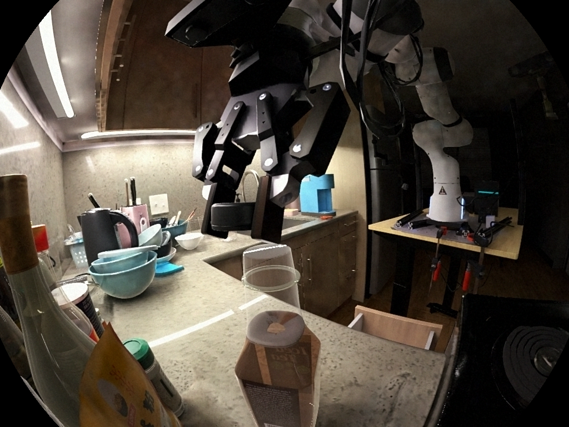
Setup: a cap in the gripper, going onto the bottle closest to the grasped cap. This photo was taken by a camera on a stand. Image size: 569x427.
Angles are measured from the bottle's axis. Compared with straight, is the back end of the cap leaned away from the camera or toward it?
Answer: Away from the camera

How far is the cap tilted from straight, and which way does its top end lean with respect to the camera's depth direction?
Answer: 5 degrees, top end away from the camera

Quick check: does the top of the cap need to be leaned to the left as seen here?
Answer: Yes.

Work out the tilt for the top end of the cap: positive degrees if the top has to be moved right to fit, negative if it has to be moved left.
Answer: -3°

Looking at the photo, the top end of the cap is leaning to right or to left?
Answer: right

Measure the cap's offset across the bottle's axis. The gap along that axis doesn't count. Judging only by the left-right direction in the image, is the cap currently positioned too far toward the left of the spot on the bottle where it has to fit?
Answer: Yes

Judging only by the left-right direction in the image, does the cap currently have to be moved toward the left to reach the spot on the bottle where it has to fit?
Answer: No

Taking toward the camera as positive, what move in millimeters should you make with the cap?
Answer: 9.6 mm

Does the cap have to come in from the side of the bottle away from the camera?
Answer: Yes

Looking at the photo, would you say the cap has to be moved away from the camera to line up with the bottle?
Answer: No
